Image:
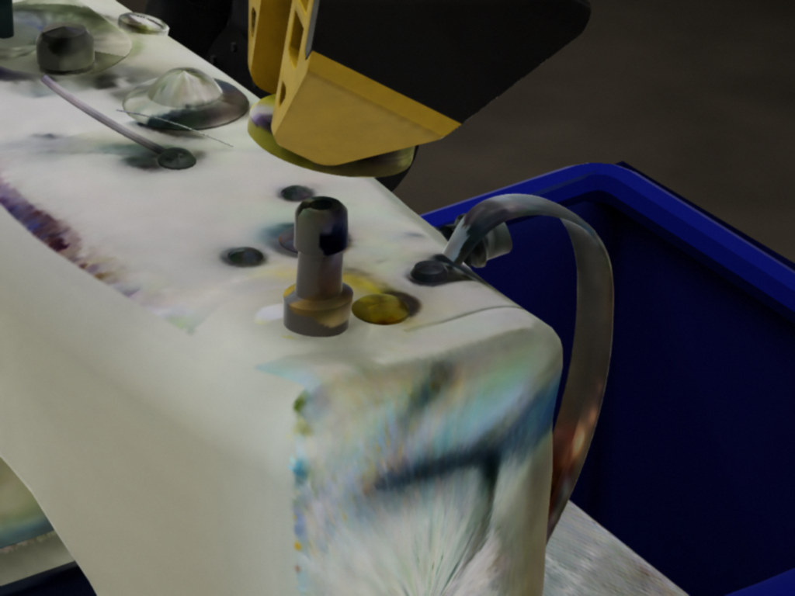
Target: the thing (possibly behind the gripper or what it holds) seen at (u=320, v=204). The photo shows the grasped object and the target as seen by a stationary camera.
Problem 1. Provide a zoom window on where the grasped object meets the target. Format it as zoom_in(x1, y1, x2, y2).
zoom_in(180, 0, 470, 290)
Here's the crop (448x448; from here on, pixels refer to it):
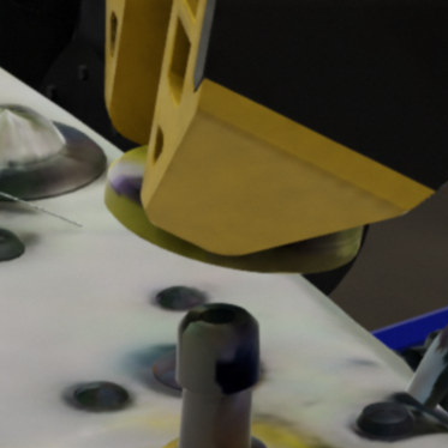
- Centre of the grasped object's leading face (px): [231, 223]
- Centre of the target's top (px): [217, 315]
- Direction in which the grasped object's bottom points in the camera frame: [-0.19, 0.88, 0.43]
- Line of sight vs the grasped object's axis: 67.8°
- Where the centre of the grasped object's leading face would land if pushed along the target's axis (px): [230, 319]
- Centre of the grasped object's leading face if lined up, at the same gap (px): [217, 219]

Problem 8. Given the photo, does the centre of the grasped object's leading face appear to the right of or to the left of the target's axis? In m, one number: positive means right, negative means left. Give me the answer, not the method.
+0.0019

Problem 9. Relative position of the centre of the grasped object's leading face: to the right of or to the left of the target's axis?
Right

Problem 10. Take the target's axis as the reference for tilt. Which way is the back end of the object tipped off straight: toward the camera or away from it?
The back end is tipped away from the camera.

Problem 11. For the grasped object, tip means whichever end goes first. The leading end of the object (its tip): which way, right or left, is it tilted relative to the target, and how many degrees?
Left, 10.0°

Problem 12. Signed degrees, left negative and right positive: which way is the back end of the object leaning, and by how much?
+10.0°

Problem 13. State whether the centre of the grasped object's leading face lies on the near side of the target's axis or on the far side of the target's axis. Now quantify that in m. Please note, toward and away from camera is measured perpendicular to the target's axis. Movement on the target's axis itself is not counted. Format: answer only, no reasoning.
Near side, 0.0013 m

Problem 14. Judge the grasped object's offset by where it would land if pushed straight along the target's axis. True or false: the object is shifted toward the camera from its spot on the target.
True
